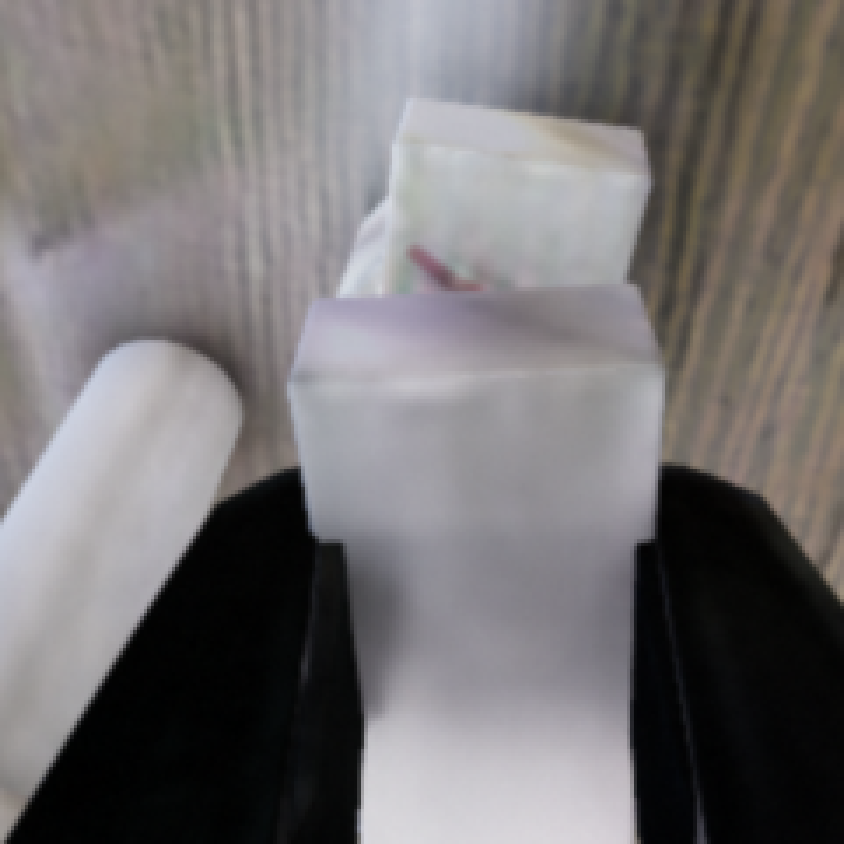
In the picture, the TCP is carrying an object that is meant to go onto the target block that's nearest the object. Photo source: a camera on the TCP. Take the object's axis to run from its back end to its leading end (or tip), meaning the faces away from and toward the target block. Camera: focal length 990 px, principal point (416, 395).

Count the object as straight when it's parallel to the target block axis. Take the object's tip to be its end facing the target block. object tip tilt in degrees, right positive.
-4
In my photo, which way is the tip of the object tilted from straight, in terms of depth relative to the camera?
Away from the camera
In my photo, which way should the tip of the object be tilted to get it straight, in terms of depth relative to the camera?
Toward the camera
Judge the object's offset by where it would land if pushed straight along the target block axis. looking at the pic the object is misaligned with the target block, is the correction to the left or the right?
to the left
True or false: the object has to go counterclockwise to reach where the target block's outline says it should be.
False.
